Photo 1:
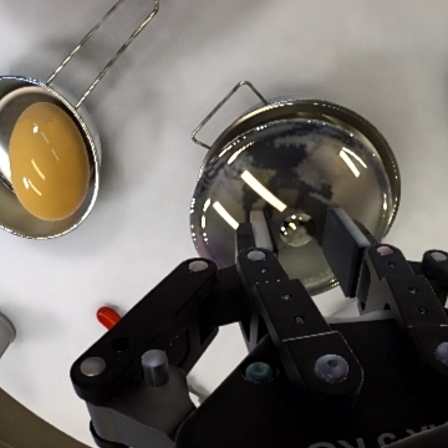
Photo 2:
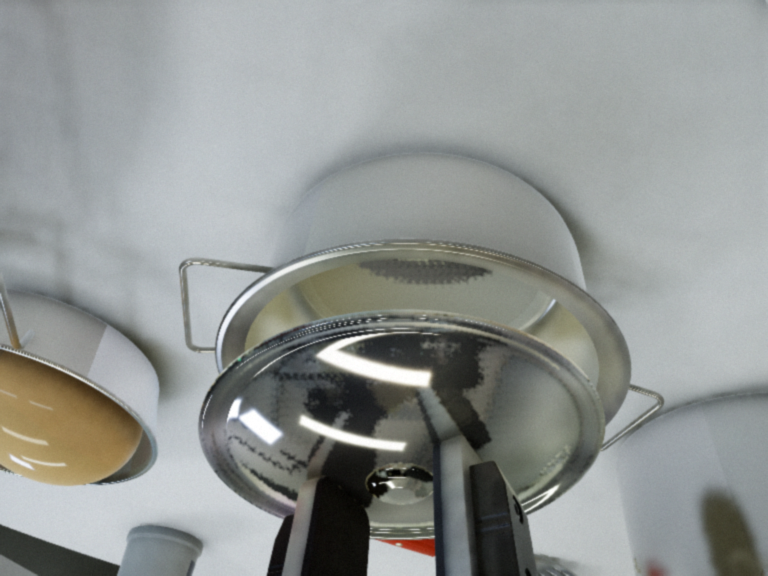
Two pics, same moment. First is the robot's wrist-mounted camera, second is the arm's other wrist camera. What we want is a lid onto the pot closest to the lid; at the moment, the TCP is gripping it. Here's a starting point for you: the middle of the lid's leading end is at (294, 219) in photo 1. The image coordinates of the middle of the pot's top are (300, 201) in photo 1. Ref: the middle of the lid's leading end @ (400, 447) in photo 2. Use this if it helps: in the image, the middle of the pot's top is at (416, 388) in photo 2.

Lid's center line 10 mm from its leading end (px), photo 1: (298, 231)
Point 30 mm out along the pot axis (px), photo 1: (307, 236)
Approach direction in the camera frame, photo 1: [0.07, -0.52, 0.85]
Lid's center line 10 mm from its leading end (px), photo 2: (401, 487)
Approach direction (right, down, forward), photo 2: [0.09, -0.73, 0.68]
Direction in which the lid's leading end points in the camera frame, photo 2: [0.00, -0.68, 0.74]
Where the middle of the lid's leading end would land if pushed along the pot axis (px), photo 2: (404, 395)
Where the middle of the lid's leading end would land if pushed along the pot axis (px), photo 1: (291, 204)

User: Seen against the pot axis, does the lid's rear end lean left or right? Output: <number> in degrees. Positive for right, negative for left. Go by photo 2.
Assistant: 5

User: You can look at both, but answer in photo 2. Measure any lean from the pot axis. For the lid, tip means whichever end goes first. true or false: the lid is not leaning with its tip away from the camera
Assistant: false

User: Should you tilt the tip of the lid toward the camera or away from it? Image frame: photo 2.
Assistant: toward

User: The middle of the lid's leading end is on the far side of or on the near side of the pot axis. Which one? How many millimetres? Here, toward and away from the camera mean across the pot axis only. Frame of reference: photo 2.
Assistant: Far side, 3.4 mm

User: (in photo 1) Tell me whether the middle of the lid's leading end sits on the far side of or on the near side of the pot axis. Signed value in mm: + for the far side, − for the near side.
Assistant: 0.6
